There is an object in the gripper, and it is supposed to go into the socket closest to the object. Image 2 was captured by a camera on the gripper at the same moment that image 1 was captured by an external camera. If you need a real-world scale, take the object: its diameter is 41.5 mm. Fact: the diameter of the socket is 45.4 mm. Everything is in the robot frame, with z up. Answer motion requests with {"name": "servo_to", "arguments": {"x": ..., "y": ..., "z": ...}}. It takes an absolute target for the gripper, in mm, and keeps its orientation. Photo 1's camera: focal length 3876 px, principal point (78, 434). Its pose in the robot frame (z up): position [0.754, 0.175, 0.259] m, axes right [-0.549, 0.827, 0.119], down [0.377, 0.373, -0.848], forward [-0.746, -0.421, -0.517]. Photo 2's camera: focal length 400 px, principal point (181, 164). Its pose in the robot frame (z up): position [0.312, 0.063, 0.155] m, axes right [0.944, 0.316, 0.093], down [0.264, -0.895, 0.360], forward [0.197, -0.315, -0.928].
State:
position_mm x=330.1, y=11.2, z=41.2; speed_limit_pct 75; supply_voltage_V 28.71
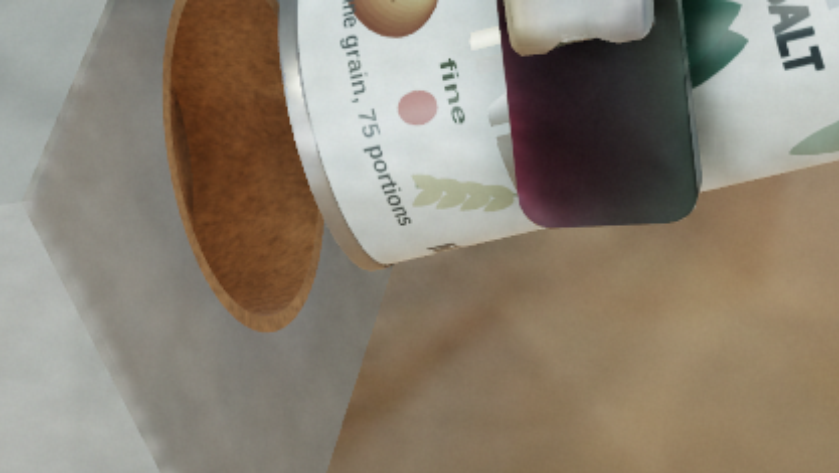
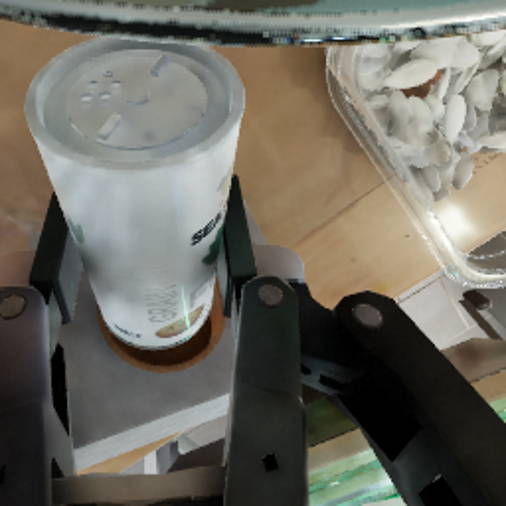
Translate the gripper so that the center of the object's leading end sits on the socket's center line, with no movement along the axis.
{"name": "servo_to", "arguments": {"x": 333.6, "y": 12.2, "z": 40.7}}
